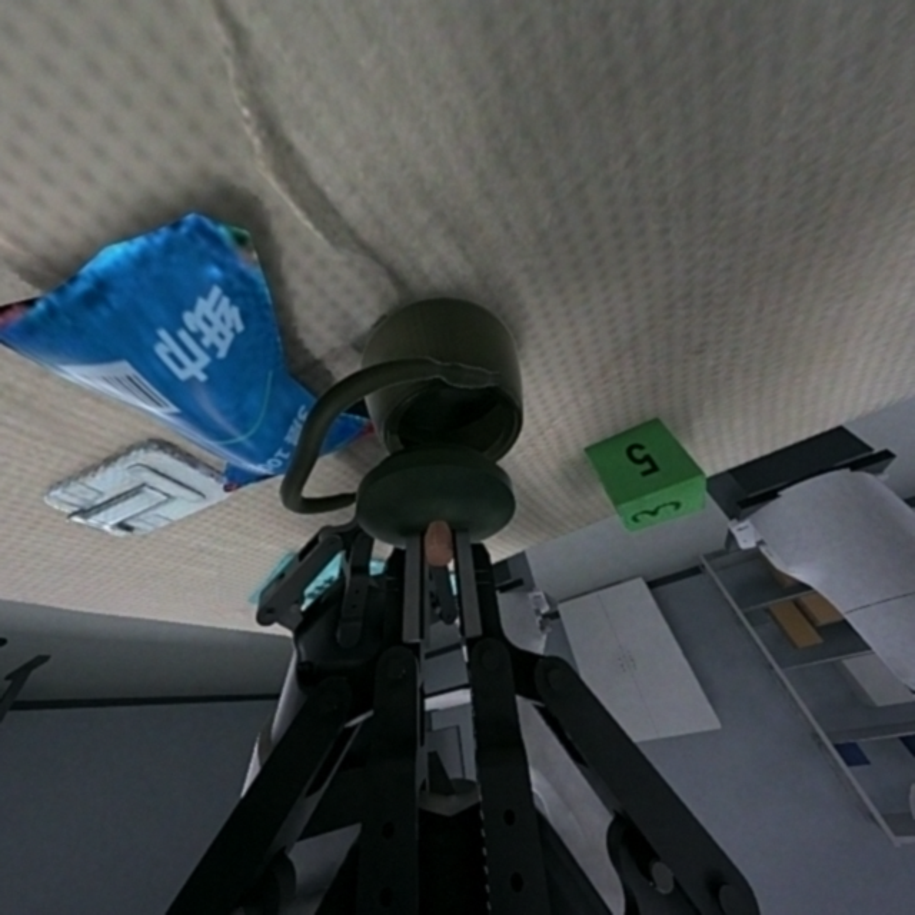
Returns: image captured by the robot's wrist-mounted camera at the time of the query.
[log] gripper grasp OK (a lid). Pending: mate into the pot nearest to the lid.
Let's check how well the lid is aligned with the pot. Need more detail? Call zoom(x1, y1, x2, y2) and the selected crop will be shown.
zoom(200, 330, 520, 650)
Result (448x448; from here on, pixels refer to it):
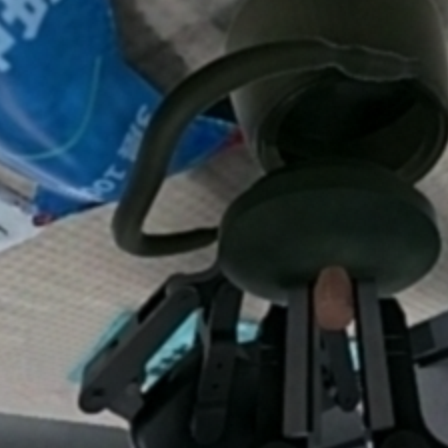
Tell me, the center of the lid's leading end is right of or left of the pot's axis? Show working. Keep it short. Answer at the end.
Leading end at (330, 218), pot at (355, 149)
Gap along the axis ≈ 34.6 mm
Pushed straight in, it lands at (319, 142)
Its miss has a component of 34.0 px left
Scale that way ≈ 2.68 px/mm
Offset = 34.0 / 2.68 = 12.7 mm
Final answer: Left
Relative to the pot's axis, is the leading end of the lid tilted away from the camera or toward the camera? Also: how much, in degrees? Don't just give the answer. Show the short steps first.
If it were straight, the lid would be seen about 54° from end-on
It's seen about 54° from end-on
Its tail end leans 54 - 54 = 0°
Final answer: 0°
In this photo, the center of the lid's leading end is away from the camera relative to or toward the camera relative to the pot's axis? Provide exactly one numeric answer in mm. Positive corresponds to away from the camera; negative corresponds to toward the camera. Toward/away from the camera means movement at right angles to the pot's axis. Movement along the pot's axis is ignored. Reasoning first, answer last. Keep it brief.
Leading end at (330, 218), pot at (355, 149)
Gap along the axis ≈ 34.6 mm
Pushed straight in, it lands at (319, 142)
Its miss has a component of 13.4 px toward the camera
Scale that way ≈ 1.89 px/mm
Offset = 13.4 / 1.89 = 7.1 mm
Final answer: -7.1
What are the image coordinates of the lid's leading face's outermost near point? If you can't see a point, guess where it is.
(316, 157)
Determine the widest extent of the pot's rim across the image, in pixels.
184 px
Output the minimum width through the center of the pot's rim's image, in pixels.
128 px
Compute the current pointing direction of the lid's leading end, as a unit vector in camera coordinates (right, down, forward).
[-0.08, -0.75, 0.66]
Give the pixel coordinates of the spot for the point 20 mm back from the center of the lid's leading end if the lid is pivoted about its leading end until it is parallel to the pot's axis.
(337, 274)
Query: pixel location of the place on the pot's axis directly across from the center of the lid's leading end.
(370, 224)
